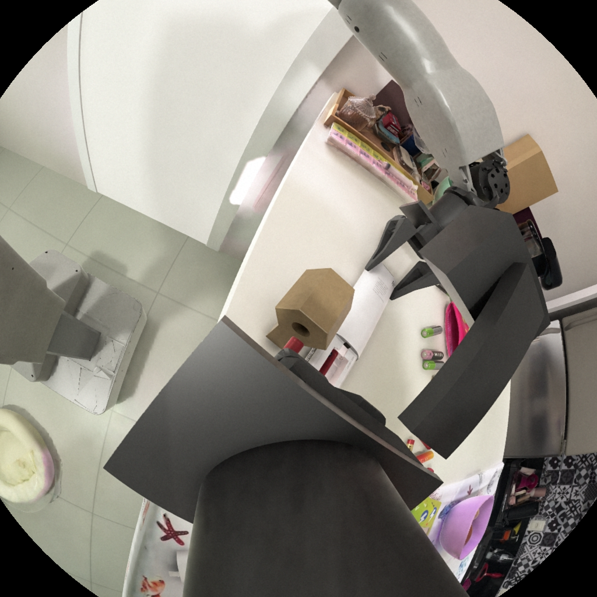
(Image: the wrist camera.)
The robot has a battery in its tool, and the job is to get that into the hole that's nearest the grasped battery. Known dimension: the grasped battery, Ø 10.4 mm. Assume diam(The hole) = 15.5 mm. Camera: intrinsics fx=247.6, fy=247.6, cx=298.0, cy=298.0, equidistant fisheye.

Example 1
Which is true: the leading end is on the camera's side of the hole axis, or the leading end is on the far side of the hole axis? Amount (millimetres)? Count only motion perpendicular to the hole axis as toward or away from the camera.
Camera's side, 6 mm
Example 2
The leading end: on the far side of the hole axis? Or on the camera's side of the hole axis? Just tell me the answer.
Camera's side
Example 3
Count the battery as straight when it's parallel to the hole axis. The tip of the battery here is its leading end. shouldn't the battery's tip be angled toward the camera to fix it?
no
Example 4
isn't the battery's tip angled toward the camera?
yes
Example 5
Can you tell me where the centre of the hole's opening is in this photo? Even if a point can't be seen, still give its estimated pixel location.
(300, 329)
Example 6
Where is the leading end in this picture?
(298, 340)
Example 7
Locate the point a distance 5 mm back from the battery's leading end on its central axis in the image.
(294, 346)
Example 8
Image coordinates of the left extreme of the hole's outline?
(291, 323)
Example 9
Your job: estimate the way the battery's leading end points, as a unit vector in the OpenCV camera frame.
[0.60, -0.74, 0.30]
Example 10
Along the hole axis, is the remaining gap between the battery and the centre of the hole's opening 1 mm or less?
No
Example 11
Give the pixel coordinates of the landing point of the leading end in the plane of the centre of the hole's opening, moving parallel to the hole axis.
(306, 329)
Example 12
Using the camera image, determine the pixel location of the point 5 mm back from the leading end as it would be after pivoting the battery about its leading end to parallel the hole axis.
(294, 346)
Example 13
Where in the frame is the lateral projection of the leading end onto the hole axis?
(293, 340)
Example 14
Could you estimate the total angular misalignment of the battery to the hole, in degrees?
13°
